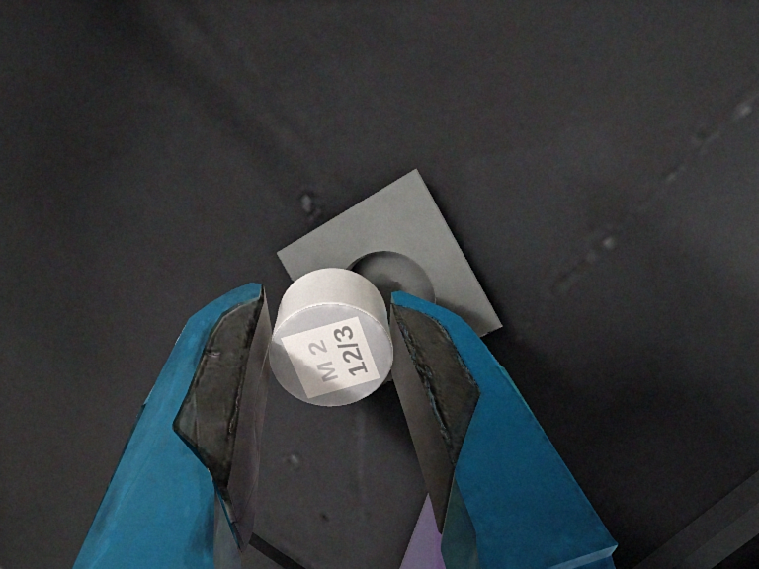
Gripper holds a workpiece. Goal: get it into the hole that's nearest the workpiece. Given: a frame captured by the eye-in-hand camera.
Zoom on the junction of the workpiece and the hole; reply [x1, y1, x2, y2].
[190, 120, 510, 440]
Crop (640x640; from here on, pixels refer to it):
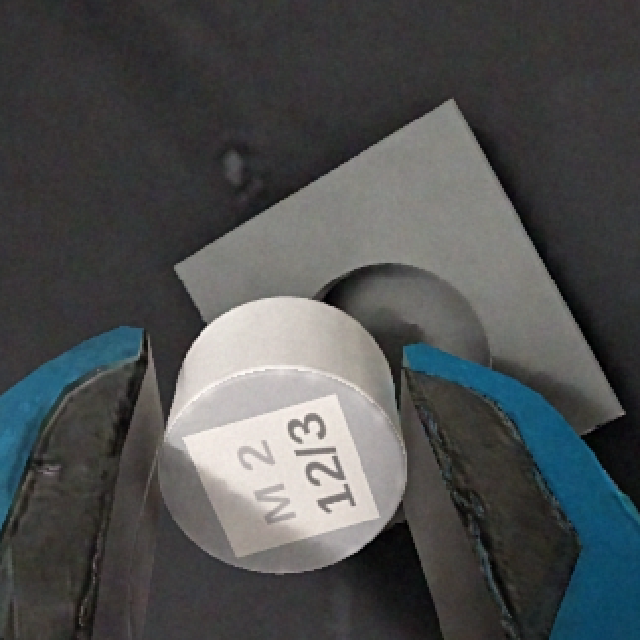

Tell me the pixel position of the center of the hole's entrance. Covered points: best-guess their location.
(388, 365)

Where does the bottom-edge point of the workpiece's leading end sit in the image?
(288, 486)

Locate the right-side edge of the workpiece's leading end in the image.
(393, 387)

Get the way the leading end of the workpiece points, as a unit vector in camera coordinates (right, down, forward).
[-0.10, -0.40, 0.91]

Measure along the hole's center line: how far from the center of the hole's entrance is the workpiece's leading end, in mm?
Hard to tell from nearly end-on: probably 7 to 24 mm. A side view would settle it.

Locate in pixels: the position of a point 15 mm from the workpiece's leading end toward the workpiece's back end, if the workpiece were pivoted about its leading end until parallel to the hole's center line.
(264, 415)

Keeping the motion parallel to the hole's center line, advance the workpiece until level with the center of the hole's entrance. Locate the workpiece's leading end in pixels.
(309, 377)

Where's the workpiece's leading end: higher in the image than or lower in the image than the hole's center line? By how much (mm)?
3.2 mm lower

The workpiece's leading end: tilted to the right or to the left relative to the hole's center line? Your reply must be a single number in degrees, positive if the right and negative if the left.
-14

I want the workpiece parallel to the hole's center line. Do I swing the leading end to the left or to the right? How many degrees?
14 degrees right

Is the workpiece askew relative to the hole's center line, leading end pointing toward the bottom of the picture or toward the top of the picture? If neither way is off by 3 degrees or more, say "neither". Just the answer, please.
up

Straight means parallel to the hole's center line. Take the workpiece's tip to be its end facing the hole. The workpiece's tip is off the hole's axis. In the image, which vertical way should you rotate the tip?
Down
